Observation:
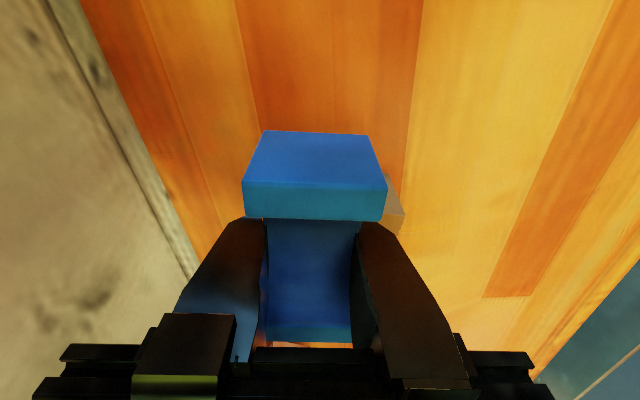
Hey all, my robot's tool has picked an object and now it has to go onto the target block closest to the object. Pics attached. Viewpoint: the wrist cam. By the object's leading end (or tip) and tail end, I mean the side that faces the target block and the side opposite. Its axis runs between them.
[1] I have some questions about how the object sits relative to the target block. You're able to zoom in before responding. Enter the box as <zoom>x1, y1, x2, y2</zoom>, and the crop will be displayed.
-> <zoom>70, 30, 440, 400</zoom>
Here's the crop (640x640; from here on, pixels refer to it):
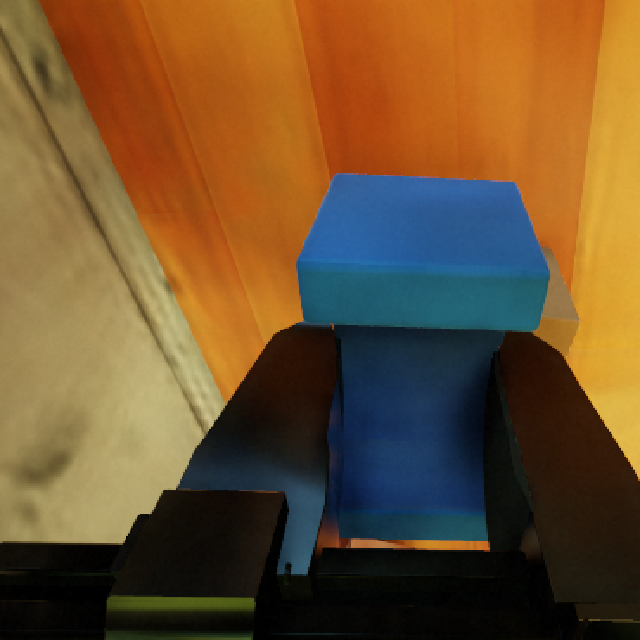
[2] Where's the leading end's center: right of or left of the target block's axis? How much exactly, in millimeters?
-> 15.7 mm left
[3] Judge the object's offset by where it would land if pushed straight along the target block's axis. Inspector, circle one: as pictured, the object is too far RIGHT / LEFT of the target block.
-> Left
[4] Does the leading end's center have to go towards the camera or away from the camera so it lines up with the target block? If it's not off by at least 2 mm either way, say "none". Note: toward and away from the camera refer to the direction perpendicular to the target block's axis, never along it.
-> Away
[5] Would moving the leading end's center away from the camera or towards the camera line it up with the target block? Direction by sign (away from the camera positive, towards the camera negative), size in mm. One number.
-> 16.1
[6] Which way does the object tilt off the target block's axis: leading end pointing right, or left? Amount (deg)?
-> 1 deg left
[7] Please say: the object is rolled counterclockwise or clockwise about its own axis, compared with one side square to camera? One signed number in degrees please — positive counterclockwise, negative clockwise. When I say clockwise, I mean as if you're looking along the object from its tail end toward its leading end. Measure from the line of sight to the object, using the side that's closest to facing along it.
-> -1
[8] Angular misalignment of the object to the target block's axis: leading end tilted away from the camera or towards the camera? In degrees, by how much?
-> 1 deg away
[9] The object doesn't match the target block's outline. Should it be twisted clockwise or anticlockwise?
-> clockwise
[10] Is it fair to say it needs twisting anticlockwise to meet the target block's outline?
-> No
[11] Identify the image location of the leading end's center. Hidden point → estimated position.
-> (419, 321)
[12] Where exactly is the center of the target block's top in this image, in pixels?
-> (497, 365)
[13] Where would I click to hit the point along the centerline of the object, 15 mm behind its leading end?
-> (417, 374)
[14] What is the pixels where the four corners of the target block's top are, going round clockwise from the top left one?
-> (442, 304), (584, 320), (543, 416), (423, 404)
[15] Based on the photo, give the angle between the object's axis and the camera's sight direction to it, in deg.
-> 38
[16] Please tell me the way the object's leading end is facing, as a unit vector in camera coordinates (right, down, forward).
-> [-0.01, -0.57, 0.83]
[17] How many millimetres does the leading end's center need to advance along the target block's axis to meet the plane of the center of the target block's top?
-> 2.8 mm
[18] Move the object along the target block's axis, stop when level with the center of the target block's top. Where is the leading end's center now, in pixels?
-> (419, 312)
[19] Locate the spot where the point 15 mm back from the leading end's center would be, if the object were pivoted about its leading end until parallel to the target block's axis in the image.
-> (417, 375)
